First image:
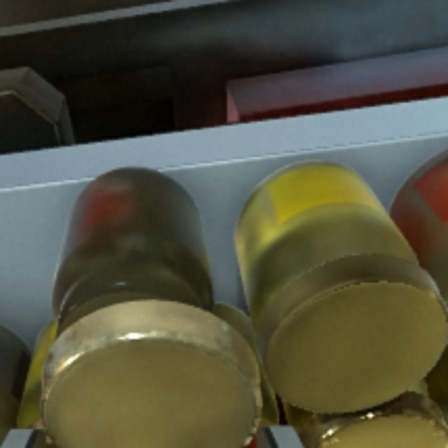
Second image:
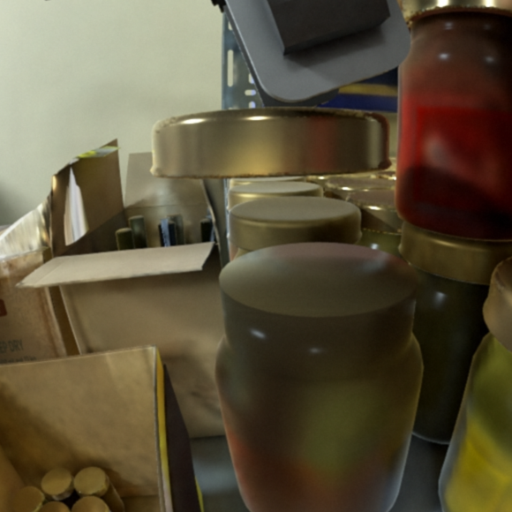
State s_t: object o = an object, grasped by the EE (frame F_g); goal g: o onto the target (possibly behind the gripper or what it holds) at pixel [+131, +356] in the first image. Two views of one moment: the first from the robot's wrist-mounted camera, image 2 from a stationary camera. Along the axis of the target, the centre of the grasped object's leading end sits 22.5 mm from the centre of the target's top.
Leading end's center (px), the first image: (150, 388)
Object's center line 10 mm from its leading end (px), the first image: (150, 419)
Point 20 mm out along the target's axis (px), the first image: (129, 408)
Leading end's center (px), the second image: (271, 165)
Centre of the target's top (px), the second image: (318, 270)
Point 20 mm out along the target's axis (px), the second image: (318, 178)
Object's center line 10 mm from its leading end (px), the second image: (270, 118)
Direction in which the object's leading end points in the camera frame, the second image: [-0.01, 0.94, 0.35]
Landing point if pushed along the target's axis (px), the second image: (273, 263)
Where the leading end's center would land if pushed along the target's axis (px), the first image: (150, 329)
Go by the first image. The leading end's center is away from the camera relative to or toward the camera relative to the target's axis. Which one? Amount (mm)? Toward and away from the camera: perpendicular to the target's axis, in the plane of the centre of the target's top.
Toward, 9.8 mm
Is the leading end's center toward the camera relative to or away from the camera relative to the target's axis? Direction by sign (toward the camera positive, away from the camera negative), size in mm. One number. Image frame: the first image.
9.8
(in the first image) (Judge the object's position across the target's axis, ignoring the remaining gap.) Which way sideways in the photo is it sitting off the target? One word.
right
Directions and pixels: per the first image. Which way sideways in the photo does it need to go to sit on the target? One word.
left
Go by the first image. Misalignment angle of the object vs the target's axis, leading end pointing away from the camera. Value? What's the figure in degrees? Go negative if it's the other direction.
0
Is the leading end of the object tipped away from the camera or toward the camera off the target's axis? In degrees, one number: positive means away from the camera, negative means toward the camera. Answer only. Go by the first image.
0
